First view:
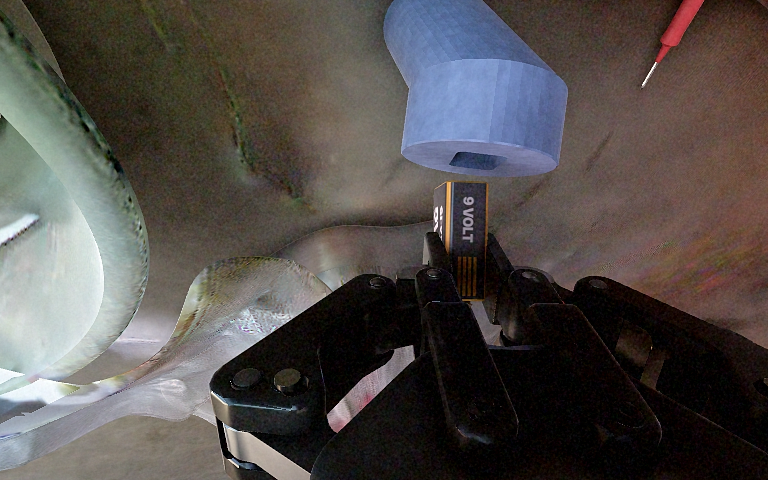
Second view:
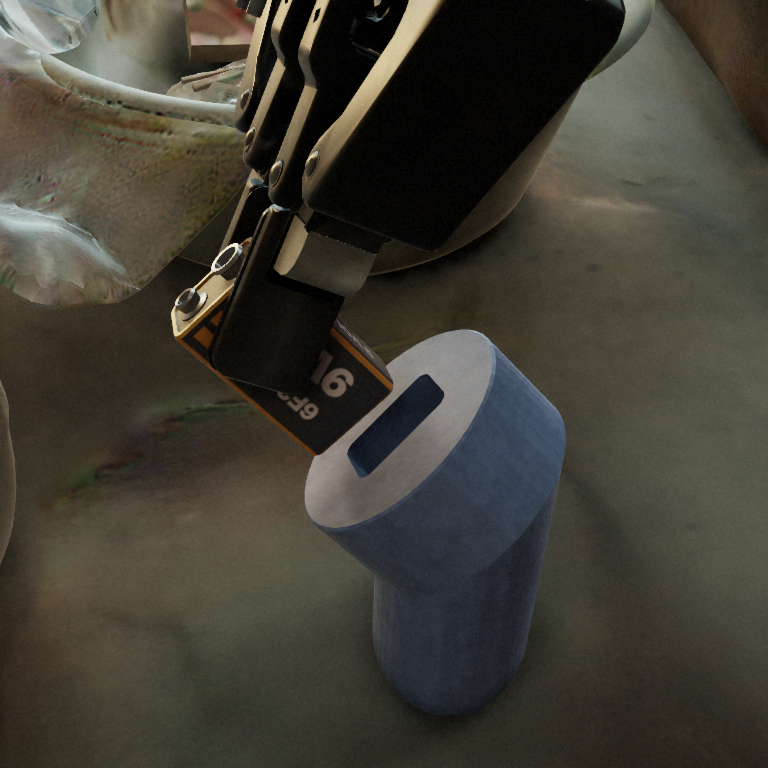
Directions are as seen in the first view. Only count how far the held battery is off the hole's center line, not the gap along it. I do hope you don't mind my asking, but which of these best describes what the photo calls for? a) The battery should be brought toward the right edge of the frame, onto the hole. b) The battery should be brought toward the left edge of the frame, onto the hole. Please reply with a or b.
a

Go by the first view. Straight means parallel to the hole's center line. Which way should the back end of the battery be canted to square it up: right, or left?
It should be canted left.

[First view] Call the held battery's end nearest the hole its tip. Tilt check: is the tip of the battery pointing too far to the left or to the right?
left

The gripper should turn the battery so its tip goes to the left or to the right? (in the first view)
So the tip goes to the right.

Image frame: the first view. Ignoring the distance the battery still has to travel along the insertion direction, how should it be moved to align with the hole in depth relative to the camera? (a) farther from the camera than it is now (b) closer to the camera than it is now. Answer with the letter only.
b

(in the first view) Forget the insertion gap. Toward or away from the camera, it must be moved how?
Toward the camera
